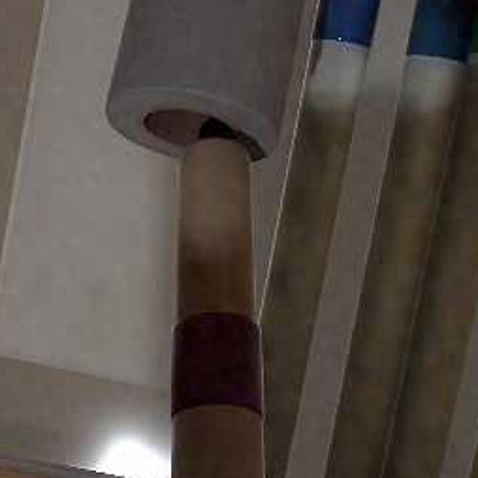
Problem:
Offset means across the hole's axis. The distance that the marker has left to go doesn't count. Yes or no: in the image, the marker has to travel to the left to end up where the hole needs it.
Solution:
Yes
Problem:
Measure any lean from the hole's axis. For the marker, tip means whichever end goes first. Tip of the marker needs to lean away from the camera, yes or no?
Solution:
No
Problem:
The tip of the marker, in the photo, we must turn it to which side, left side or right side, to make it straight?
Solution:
right
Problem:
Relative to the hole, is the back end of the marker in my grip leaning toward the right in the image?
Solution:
Yes
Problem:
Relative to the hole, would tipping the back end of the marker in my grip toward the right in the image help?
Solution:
No
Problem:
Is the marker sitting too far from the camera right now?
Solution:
No
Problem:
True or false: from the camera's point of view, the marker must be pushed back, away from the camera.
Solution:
True
